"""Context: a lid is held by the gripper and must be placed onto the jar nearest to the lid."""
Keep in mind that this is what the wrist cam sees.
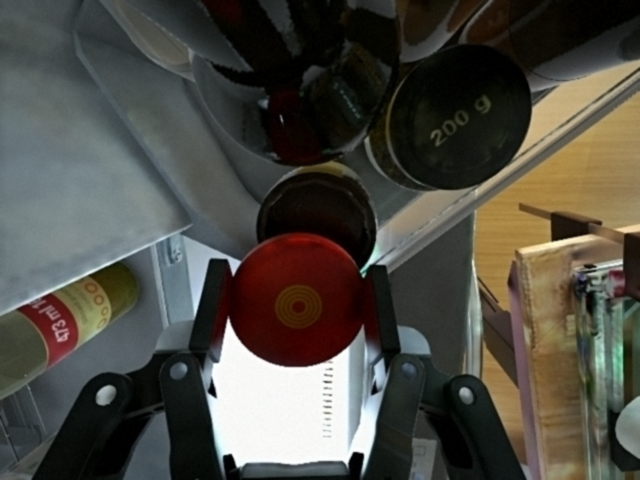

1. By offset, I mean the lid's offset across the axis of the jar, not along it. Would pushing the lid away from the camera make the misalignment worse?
Yes

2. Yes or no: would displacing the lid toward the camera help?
Yes

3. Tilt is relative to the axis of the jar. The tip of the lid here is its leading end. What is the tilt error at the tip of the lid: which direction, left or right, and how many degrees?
Left, 8°

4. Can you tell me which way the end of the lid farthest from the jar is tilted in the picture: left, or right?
Right

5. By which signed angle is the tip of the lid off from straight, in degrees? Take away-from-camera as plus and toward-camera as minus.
+7°

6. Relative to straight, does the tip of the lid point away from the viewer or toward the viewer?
away
